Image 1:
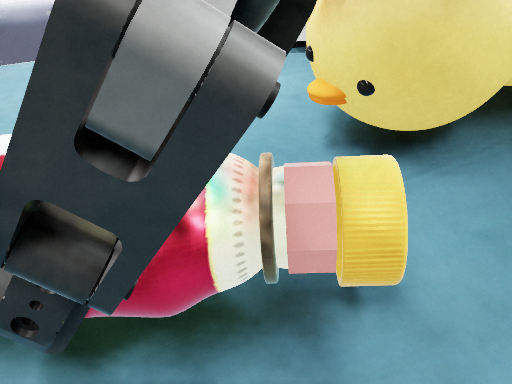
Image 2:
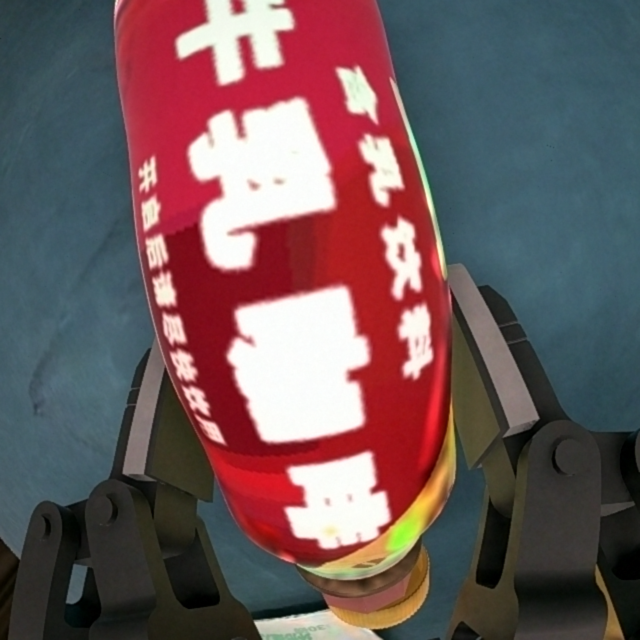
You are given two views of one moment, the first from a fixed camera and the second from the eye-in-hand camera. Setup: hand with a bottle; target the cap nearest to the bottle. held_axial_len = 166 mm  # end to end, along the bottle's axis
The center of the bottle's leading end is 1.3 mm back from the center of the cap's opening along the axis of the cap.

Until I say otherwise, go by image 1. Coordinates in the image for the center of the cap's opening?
x=336, y=221

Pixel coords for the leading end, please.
x=332, y=215

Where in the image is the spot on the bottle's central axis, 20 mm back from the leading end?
x=261, y=218

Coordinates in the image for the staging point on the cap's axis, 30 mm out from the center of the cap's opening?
x=232, y=224

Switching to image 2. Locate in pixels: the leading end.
x=364, y=573

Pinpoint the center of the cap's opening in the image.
x=371, y=565

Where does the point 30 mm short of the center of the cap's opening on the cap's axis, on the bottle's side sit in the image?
x=359, y=507

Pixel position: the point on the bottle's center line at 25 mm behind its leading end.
x=352, y=526

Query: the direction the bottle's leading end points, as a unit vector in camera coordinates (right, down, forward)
[0.20, 0.96, 0.21]

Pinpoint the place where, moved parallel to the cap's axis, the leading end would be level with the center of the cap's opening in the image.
x=364, y=575

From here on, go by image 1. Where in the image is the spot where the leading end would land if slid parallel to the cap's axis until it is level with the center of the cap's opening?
x=337, y=215

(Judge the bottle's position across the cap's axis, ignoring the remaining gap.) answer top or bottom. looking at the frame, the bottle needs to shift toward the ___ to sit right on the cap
bottom

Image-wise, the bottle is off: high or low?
High

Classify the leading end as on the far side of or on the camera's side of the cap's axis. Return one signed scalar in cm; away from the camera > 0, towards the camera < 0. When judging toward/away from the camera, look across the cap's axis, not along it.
-0.43

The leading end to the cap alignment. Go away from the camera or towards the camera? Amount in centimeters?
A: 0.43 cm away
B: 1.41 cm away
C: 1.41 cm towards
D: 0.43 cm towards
A

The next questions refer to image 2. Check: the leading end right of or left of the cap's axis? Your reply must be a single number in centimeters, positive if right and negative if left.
-0.31
